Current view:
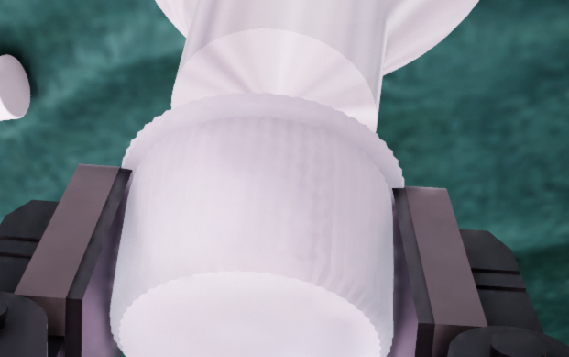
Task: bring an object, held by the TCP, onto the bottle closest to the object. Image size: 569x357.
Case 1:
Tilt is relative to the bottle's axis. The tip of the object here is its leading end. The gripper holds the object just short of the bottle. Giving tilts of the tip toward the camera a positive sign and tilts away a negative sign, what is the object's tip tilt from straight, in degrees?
+11°

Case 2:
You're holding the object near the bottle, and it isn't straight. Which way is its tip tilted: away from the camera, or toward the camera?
toward

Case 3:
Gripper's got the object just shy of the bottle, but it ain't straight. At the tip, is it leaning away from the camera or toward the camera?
Toward

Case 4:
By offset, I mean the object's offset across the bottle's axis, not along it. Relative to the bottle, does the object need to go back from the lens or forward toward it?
Forward toward the lens, 5 mm.

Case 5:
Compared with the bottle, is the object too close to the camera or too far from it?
Too far

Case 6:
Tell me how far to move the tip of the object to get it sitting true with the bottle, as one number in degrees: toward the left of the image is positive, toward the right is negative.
-5°

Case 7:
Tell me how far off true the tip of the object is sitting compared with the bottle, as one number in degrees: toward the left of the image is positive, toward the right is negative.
5°

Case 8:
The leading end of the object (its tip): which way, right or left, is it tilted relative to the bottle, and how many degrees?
Left, 5°
